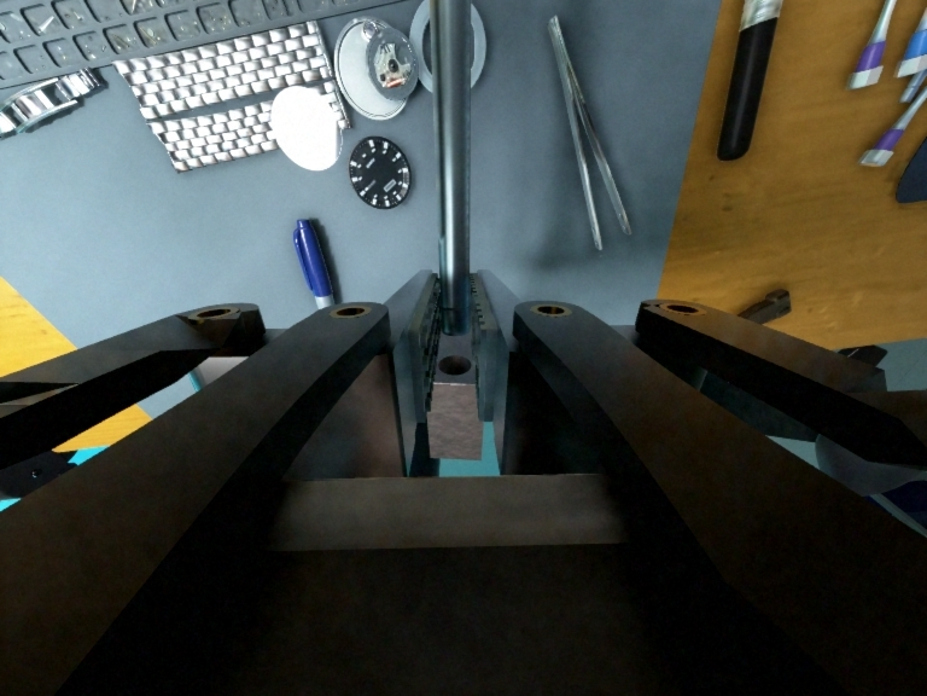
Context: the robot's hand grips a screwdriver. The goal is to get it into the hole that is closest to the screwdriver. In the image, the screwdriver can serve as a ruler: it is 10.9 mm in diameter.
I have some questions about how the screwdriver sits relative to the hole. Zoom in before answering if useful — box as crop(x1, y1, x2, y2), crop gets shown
crop(390, 210, 560, 380)
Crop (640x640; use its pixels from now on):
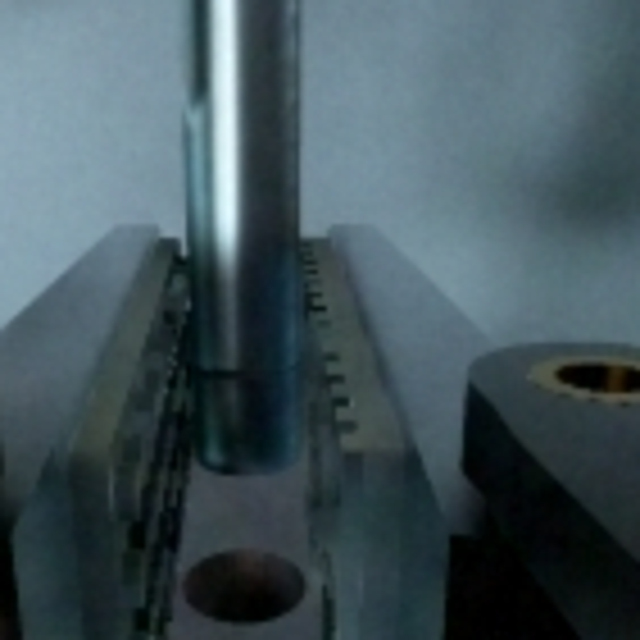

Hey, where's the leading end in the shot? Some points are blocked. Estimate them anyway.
(247, 458)

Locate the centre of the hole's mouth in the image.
(244, 585)

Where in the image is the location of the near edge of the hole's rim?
(244, 624)

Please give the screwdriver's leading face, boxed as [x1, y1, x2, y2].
[194, 439, 299, 478]

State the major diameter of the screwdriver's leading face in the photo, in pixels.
105

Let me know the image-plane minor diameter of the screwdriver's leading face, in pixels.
38

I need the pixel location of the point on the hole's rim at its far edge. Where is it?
(244, 549)

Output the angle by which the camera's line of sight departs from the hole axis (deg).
53

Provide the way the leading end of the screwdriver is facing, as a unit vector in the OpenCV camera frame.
[0.00, 0.91, 0.41]

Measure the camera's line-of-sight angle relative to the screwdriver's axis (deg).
69

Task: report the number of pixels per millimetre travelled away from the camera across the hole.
5.4

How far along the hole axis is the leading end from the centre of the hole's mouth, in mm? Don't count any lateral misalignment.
16.3 mm

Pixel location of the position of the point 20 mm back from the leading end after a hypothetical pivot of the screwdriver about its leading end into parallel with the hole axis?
(245, 271)

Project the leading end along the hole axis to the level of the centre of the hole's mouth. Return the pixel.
(248, 585)

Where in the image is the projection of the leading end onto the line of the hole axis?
(243, 458)

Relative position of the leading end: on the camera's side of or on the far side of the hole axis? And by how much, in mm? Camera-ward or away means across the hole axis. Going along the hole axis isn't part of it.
0.0 mm

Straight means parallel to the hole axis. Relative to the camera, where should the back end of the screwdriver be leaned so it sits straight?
Toward the camera

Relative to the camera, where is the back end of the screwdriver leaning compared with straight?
Away from the camera
